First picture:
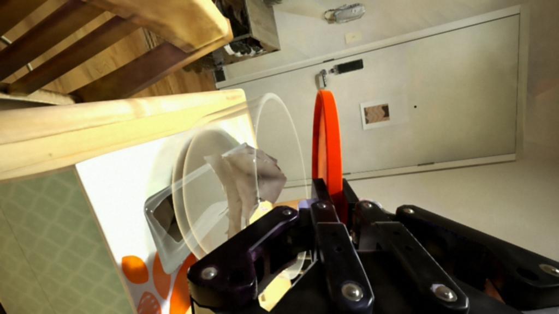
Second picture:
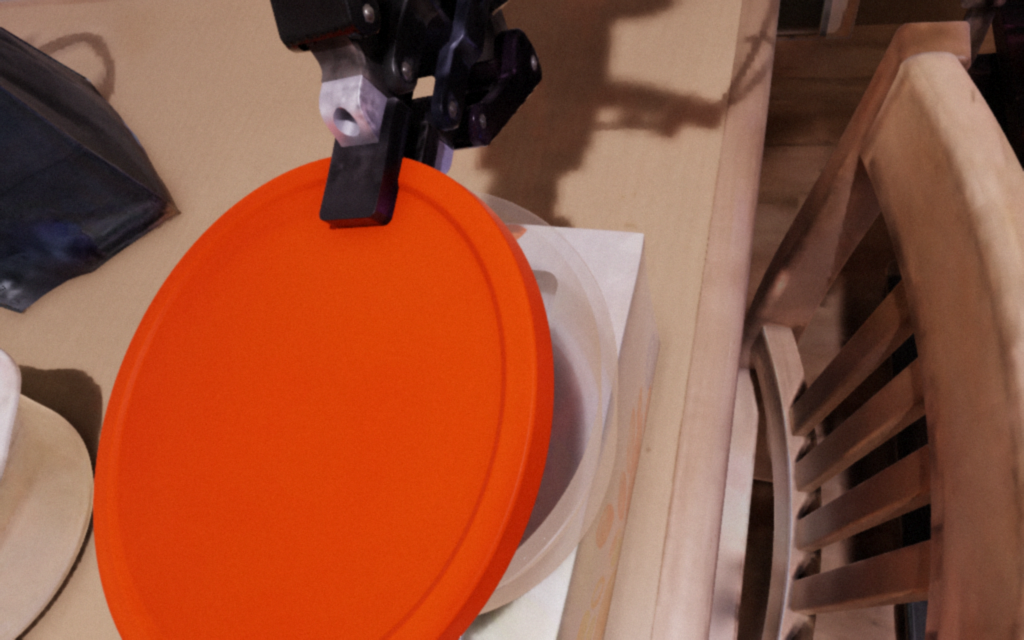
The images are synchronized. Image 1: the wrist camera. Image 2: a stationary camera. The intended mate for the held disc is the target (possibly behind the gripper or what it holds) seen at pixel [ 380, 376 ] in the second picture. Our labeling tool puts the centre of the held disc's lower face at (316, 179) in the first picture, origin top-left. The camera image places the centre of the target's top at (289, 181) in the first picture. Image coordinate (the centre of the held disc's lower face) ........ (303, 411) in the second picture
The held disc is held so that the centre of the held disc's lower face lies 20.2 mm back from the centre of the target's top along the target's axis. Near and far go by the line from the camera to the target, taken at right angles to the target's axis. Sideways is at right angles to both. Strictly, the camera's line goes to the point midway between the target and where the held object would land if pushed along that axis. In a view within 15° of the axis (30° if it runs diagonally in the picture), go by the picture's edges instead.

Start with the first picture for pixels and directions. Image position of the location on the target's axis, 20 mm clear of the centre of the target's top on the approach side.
(312, 178)
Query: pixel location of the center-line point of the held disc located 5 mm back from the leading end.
(322, 179)
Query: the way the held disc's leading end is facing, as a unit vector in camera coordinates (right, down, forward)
[-1.00, 0.00, 0.07]
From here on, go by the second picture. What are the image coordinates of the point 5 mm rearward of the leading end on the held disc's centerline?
(290, 408)
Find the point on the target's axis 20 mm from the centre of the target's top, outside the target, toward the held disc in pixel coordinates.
(352, 351)
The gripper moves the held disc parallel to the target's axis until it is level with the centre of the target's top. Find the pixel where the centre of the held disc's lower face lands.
(336, 432)
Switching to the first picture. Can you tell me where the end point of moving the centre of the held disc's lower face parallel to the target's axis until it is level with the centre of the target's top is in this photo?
(295, 181)
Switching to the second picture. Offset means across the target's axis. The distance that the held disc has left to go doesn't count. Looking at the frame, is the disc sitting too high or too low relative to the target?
Too low
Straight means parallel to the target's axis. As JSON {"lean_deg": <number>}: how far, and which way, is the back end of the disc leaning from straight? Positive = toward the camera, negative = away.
{"lean_deg": -7}
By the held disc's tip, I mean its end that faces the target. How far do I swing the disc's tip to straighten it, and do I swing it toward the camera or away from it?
7°, away from the camera
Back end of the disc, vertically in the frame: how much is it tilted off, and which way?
13°, down
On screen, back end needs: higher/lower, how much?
Higher, 13°
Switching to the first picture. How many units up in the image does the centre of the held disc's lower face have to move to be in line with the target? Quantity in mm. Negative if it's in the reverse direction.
0.7
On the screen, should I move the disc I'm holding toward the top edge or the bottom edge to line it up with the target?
top
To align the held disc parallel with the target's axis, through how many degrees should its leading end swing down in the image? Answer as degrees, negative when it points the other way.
7
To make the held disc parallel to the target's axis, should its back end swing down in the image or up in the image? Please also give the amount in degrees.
7° up
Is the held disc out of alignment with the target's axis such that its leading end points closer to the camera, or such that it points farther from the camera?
closer
